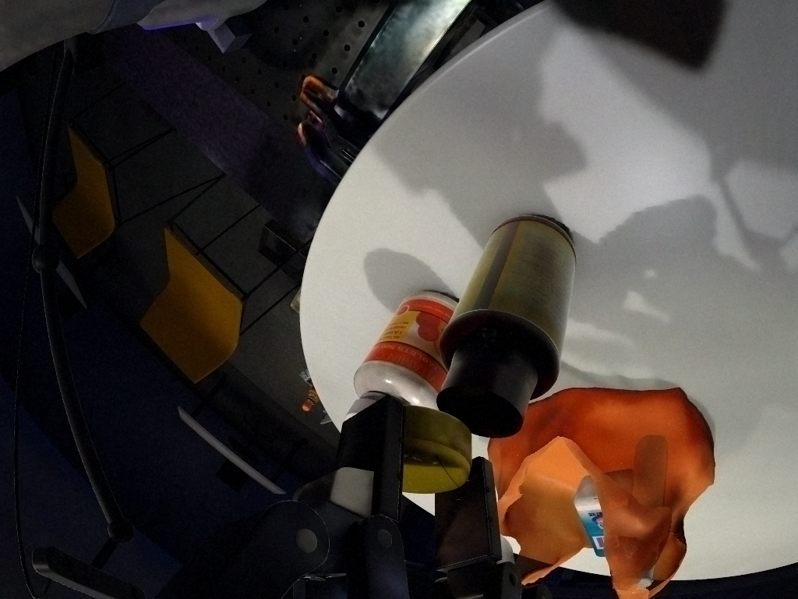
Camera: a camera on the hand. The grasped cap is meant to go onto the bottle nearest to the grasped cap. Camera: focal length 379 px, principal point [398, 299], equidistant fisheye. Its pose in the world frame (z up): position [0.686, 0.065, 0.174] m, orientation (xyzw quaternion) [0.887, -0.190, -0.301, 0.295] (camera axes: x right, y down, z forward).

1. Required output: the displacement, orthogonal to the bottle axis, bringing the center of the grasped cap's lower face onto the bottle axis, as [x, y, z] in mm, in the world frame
[14.9, -10.3, 0.0]
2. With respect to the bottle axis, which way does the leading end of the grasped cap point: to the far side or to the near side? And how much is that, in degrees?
far side, 3°
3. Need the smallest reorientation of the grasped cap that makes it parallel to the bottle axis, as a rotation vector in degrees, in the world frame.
[-8, -15, 0]
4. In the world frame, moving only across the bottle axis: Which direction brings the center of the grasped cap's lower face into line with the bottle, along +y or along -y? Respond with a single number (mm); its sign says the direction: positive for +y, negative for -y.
-10.3
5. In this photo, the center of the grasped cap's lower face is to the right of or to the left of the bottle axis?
left
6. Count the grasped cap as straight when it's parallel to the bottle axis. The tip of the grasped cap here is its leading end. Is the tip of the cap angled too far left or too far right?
Too far left
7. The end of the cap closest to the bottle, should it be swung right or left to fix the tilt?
It should be swung right.
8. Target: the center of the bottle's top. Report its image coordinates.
[478, 414]
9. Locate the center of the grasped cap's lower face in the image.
[413, 435]
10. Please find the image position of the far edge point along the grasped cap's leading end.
[407, 457]
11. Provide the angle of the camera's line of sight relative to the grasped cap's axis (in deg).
63°
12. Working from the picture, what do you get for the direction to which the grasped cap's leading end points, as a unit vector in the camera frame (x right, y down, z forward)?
[0.15, -0.67, 0.73]
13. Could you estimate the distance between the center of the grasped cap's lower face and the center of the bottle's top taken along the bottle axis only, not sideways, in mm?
16.9 mm
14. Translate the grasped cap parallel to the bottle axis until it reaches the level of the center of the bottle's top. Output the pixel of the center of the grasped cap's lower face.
[432, 397]
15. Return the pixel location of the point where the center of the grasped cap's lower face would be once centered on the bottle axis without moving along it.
[462, 454]
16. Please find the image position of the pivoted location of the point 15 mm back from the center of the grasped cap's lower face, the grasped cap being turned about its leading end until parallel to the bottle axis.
[394, 472]
